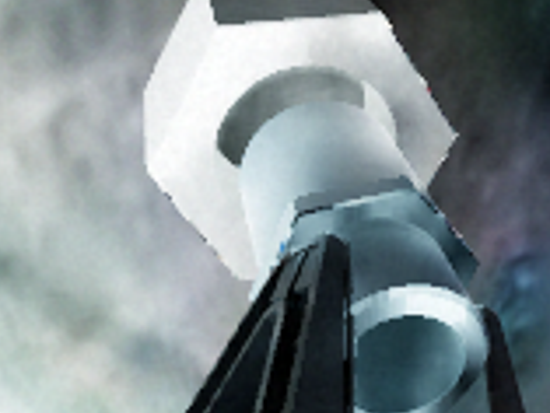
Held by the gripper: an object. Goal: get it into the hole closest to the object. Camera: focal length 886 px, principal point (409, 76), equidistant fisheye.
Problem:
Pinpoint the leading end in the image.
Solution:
(319, 175)
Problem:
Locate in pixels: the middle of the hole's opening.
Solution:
(306, 153)
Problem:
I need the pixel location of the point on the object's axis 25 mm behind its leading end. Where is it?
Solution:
(346, 238)
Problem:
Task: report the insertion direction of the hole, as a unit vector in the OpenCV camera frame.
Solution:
[-0.28, -0.32, 0.90]
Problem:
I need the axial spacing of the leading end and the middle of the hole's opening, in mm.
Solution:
1.1 mm
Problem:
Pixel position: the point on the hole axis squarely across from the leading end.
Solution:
(307, 156)
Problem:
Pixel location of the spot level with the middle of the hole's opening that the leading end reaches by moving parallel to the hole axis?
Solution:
(318, 172)
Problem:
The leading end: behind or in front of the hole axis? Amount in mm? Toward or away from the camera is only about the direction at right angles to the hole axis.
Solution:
behind, 4.7 mm
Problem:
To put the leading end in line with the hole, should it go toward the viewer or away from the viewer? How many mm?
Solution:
toward, 4.7 mm
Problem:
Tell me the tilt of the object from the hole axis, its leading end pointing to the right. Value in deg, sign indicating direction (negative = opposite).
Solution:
0.8
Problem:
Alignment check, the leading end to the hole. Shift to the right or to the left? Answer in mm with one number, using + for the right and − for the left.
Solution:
-0.6
